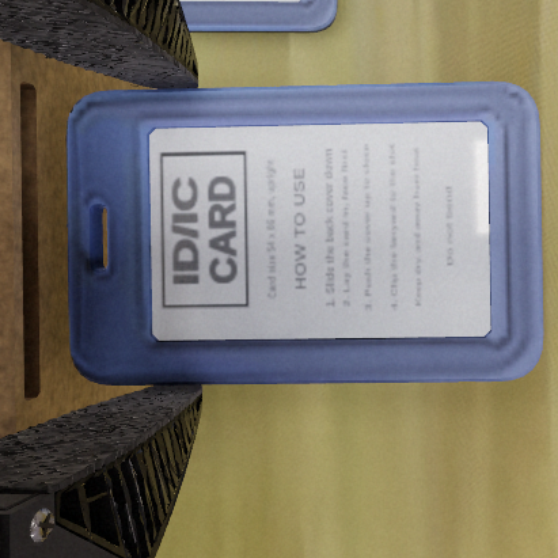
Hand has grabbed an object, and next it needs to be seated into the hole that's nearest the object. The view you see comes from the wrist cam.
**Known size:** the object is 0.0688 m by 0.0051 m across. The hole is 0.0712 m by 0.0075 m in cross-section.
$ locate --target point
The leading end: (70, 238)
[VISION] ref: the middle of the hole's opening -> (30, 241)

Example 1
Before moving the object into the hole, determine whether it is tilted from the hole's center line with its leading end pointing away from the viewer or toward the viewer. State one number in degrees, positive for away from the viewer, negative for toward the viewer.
7
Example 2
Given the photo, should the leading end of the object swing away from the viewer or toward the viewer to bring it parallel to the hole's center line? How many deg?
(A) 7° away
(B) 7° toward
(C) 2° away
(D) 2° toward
B
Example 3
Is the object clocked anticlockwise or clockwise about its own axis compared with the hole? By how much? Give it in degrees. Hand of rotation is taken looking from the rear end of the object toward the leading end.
0°
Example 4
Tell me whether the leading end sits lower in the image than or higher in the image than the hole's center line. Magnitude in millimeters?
0 mm
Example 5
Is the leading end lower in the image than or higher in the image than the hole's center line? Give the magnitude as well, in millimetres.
0 mm
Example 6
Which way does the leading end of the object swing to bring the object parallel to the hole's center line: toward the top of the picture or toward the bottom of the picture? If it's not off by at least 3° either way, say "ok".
ok
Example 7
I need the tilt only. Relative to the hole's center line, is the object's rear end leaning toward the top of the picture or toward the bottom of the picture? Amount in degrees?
0°
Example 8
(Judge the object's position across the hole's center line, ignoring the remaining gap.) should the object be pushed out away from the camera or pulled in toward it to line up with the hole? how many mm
pulled in toward the camera, 7 mm
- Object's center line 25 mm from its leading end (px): (175, 236)
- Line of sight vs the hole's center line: 65°
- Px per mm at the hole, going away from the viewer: 2.1
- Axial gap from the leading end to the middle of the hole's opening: 6 mm
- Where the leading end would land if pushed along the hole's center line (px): (45, 238)
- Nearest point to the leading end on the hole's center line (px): (56, 240)
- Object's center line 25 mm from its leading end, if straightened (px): (180, 237)
